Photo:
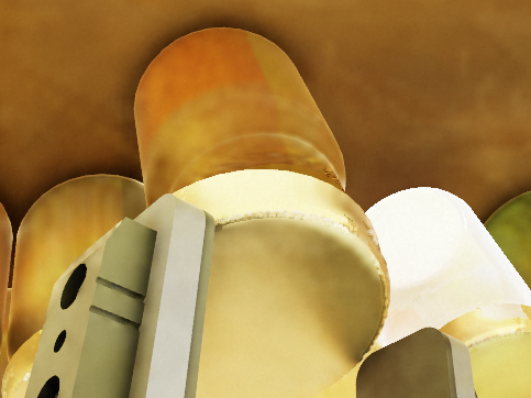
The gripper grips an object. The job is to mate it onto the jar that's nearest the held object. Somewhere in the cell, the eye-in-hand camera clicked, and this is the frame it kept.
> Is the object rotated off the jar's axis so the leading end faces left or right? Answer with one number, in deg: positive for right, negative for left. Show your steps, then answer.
Leading end at (247, 284)
10 mm back along its center line: (256, 321)
If it were straight, that would be at (257, 321)
The difference has a component of 1.0 px left
At about 5.78 px/mm, that's 1.0 / 5.78 = 0.2 mm
Its tail end leans asin(0.2 / 10) = 1° that way, so its leading end points right
Answer: 1
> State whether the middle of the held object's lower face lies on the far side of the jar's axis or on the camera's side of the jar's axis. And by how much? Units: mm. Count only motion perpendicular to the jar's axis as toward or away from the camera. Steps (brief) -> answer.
Leading end at (247, 284), jar at (266, 244)
Gap along the axis ≈ 30.4 mm
Pushed straight on, it lands at (222, 194)
Its miss has a component of 61.2 px towards the camera
Scale that way ≈ 3.59 px/mm
Offset = 61.2 / 3.59 = 17.0 mm
Answer: Camera's side, 17.0 mm
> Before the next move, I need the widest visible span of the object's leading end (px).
281 px
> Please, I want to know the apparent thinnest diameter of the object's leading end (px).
209 px
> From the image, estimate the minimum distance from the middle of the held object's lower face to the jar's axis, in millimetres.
18.1 mm
